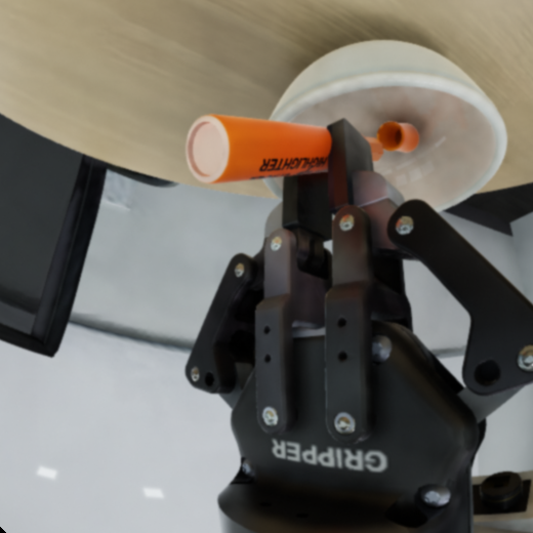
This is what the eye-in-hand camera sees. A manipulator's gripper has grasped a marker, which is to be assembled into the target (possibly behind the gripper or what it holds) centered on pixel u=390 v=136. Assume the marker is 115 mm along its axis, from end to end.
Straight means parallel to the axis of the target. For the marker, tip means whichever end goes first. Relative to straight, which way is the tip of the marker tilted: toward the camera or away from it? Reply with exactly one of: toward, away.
away

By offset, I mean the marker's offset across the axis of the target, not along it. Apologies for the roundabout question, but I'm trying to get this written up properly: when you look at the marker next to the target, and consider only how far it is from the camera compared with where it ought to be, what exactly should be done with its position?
Move it closer to the camera

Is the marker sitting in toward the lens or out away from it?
out

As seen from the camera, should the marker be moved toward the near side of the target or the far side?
near

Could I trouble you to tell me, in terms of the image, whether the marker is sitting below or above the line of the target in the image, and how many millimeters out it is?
Below, 8 mm

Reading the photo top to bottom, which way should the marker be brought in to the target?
Toward the top

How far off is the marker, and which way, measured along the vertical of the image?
8 mm toward the bottom
